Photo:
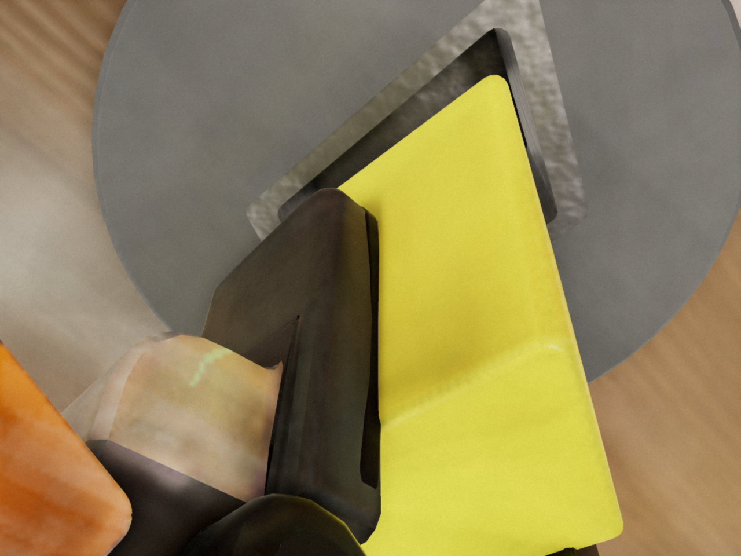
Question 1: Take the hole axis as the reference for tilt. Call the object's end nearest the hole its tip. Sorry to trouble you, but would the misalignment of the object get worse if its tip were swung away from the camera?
No
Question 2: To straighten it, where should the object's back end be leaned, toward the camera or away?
It should be leaned toward the camera.
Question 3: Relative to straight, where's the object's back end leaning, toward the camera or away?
It's leaning away from the camera.
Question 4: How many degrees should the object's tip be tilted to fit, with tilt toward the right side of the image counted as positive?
-2°
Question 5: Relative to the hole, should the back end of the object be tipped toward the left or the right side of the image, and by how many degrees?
Toward the right side, 2 degrees
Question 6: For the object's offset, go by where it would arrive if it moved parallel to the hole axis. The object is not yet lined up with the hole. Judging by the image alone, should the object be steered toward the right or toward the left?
Toward the right
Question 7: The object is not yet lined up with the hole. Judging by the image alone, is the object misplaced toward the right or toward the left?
Toward the left
